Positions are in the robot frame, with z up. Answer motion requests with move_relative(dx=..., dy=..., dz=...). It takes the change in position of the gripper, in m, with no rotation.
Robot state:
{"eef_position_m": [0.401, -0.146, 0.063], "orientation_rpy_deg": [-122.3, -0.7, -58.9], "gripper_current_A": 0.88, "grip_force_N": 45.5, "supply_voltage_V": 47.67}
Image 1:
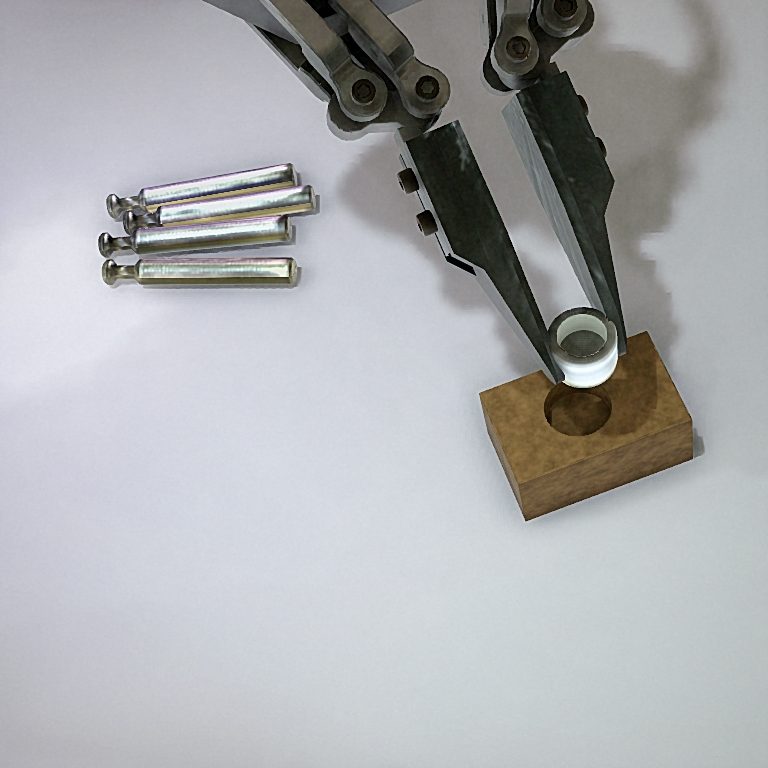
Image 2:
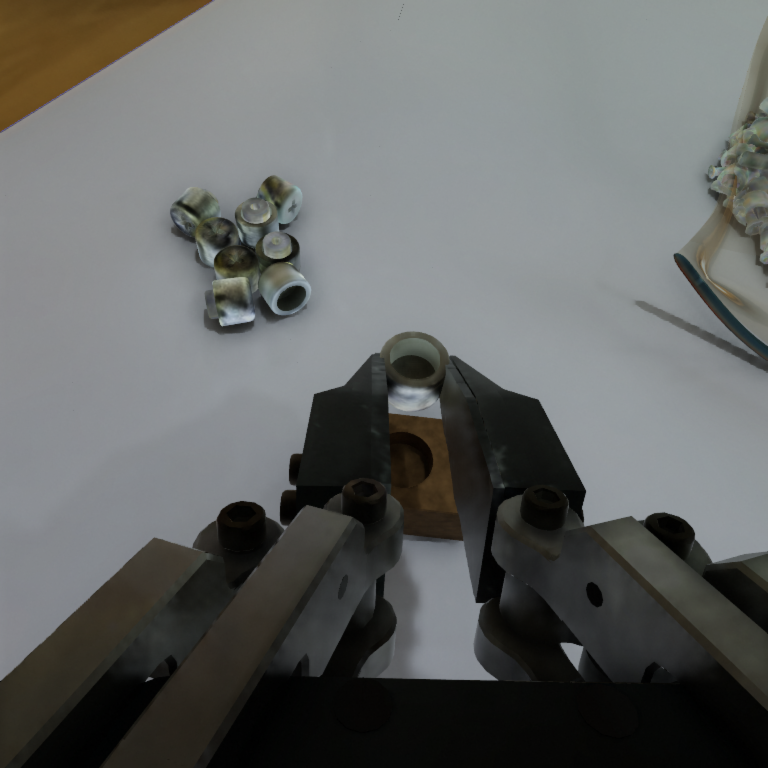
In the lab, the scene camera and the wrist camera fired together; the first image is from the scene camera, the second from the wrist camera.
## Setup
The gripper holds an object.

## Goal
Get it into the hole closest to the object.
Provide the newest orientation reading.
[-122.3, -0.7, -58.9]
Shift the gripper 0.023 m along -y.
move_relative(dx=0.000, dy=-0.023, dz=0.000)
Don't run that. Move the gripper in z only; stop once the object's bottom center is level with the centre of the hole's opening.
move_relative(dx=0.000, dy=0.000, dz=-0.027)
